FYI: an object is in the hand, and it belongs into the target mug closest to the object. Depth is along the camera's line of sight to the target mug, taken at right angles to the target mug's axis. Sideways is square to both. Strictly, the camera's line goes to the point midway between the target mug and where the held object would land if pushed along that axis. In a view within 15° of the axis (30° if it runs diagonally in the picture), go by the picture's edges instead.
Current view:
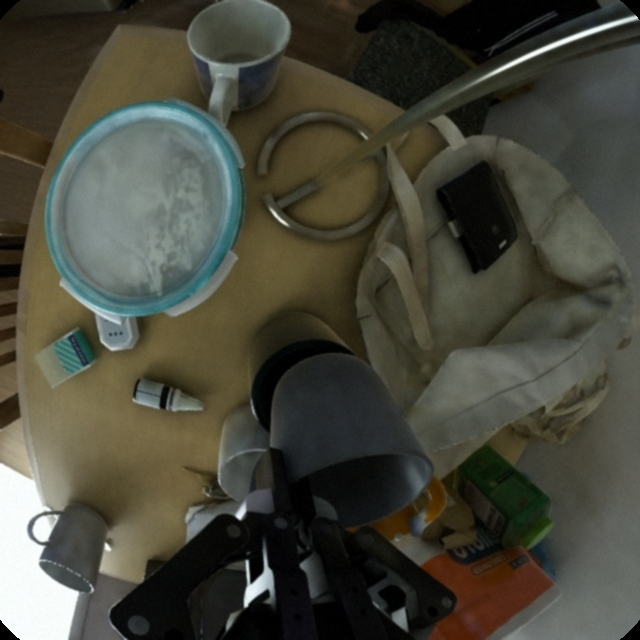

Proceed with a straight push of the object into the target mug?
Not yet. Swing the object's tail end 9 deg to the right and 11 deg nearer to the camera, pivoting on its leading end. Move the object 10.7 mm to the left and 9.0 mm further from the camera. Then slide it straight in.
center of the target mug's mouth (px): [312, 397]
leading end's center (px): [326, 395]
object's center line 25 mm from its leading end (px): [333, 420]
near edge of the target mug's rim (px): [289, 352]
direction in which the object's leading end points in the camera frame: [-0.17, -0.48, 0.86]
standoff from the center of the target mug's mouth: 20.3 mm
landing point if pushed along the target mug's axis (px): [320, 382]
